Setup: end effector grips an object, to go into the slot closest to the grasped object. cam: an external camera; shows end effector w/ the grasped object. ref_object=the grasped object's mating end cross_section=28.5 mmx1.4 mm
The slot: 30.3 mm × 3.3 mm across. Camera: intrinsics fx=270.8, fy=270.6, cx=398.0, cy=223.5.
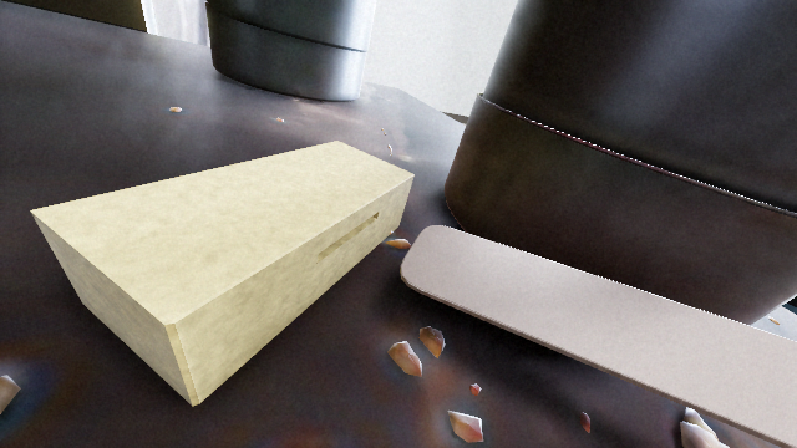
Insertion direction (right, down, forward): [-0.86, -0.43, 0.27]
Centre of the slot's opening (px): (352, 233)
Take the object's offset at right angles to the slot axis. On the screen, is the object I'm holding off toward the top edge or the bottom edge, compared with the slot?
top
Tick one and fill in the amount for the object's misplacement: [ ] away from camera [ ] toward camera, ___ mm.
Away from camera, 2.6 mm
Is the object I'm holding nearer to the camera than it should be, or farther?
It's farther than it should be.
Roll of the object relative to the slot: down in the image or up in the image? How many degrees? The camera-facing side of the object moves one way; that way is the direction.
Down, 8 deg
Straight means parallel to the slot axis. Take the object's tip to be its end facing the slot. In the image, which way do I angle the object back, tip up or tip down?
Tip up
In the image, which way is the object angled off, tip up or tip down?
Tip down
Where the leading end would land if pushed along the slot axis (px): (363, 220)
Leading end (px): (411, 246)
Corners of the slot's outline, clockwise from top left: (317, 254), (379, 211), (377, 219), (316, 263)
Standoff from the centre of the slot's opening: 17.2 mm
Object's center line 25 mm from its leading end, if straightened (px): (493, 289)
